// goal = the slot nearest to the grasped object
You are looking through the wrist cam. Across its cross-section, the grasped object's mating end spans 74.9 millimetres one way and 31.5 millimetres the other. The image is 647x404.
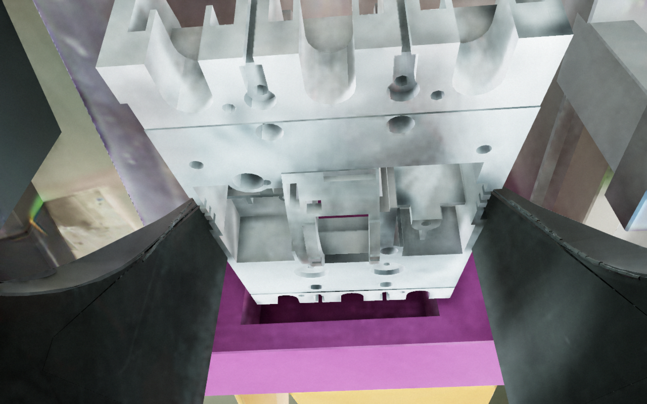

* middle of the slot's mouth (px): (337, 284)
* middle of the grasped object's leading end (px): (350, 264)
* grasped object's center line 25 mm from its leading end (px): (348, 238)
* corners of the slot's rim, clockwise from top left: (249, 256), (426, 246), (439, 315), (240, 324)
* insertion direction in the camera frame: [0.08, 0.70, 0.71]
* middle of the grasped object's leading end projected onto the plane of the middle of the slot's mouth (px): (351, 277)
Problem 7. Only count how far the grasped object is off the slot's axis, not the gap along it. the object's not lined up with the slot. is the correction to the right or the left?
to the left
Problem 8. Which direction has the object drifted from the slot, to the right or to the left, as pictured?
It has drifted to the right.
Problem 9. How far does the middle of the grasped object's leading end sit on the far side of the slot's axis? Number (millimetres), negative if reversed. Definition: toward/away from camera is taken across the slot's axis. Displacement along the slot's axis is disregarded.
3
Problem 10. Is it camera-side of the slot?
No.
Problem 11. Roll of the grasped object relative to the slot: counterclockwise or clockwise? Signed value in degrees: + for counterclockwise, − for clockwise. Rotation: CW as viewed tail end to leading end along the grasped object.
-1
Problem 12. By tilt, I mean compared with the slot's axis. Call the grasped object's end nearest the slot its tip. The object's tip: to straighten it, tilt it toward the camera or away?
Toward, by 16°.
